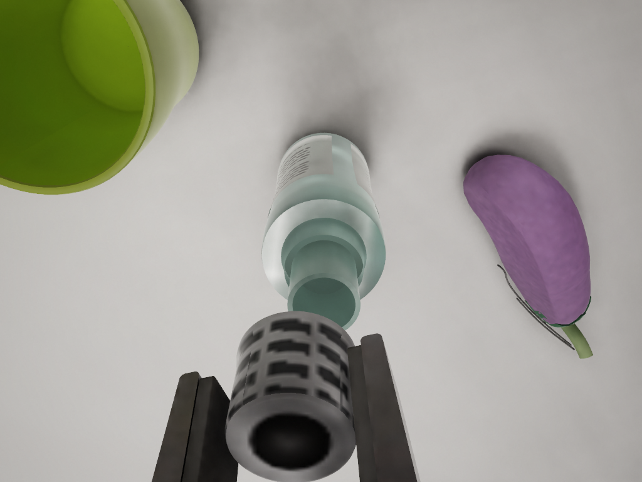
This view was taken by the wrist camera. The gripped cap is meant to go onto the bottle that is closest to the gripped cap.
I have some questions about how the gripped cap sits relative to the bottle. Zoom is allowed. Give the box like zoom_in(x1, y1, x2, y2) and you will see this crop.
zoom_in(150, 182, 450, 482)
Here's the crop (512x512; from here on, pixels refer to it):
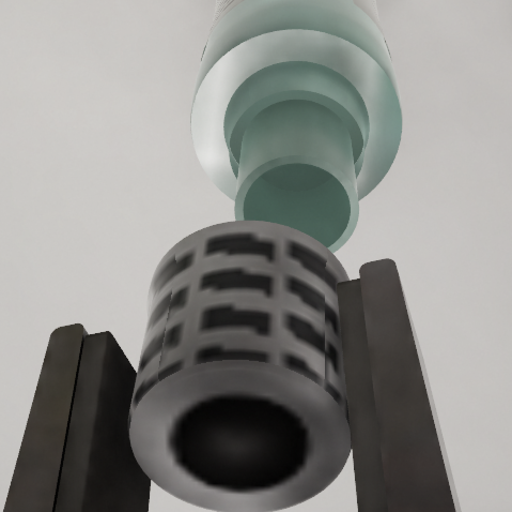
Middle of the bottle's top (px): [296, 210]
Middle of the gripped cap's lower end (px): [251, 303]
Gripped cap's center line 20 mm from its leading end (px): [241, 422]
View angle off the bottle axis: 31 degrees
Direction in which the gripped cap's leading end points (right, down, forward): [0.02, -0.49, 0.87]

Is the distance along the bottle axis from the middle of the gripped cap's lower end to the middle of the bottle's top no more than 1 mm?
No
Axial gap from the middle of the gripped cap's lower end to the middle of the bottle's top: 26 mm
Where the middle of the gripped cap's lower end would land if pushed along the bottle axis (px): [258, 204]
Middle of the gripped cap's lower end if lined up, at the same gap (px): [297, 310]

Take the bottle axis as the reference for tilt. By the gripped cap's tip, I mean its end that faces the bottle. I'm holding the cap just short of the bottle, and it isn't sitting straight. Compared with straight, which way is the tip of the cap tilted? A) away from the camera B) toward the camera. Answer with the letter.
B

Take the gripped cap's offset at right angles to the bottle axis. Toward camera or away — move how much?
1 mm away from the camera.
